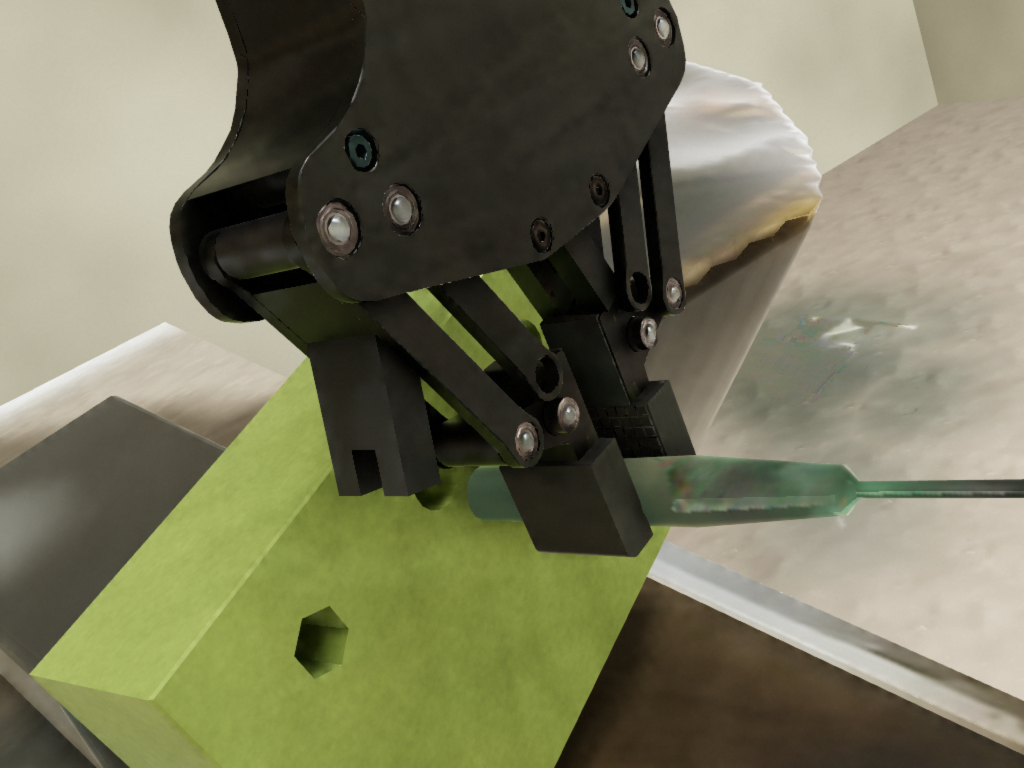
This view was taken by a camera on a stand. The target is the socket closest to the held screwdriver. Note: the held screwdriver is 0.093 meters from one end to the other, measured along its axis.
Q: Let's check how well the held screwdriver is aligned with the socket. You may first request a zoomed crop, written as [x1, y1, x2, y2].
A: [390, 400, 560, 570]
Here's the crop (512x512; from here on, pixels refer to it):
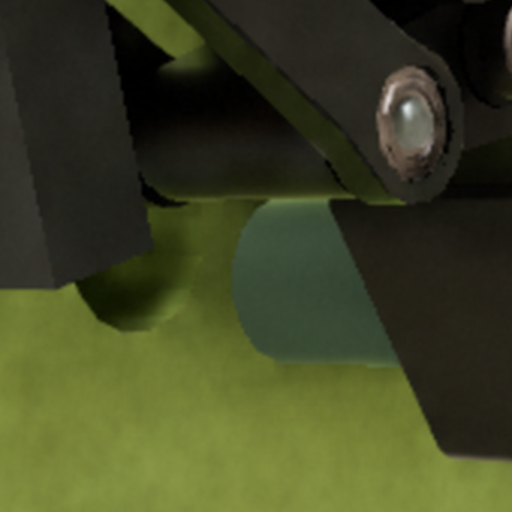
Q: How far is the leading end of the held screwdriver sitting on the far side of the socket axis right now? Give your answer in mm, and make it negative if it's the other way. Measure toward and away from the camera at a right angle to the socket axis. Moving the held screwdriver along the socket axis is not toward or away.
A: +5.3
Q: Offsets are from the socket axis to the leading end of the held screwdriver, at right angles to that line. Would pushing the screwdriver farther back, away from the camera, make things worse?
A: Yes
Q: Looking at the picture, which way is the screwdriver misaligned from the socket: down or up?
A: Down
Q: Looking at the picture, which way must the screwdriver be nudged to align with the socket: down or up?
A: Up
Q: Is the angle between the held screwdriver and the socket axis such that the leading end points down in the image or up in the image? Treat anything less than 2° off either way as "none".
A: none
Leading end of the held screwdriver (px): (275, 279)
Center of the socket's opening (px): (136, 235)
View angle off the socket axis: 46°
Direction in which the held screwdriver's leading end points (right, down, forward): [-0.76, 0.07, 0.64]
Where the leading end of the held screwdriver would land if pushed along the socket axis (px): (197, 280)
